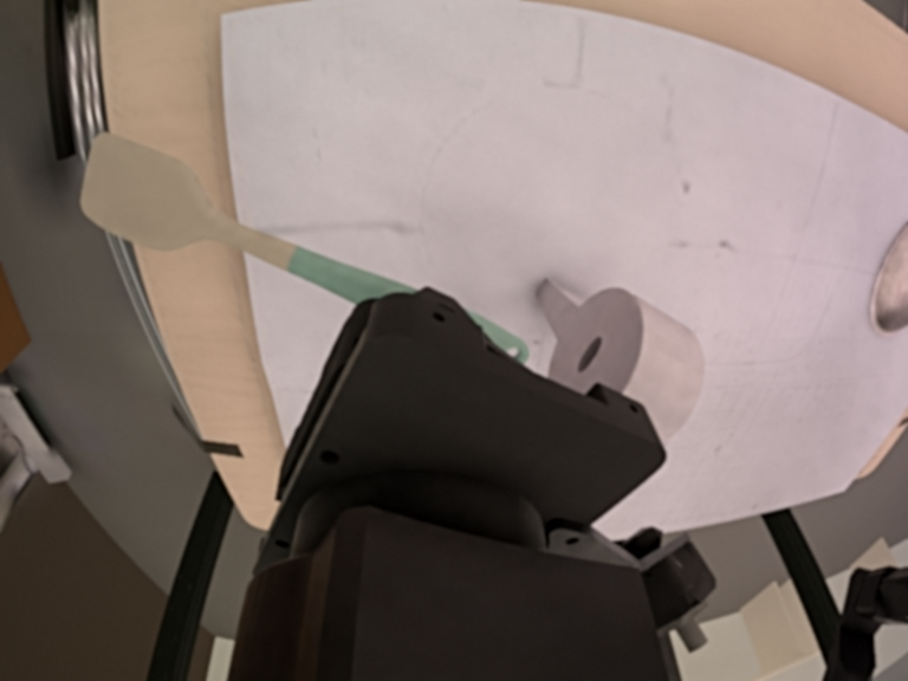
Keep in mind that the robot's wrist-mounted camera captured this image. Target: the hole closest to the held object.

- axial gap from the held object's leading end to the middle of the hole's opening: 29.3 mm
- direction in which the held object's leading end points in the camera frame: [0.88, 0.37, 0.29]
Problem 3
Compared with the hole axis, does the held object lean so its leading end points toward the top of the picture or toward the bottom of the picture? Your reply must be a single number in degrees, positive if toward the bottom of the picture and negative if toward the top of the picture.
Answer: 1
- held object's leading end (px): (527,359)
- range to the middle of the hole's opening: 21.0 cm
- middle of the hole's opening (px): (589,354)
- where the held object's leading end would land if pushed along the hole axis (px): (579,380)
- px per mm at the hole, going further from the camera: 1.2
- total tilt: 1 deg
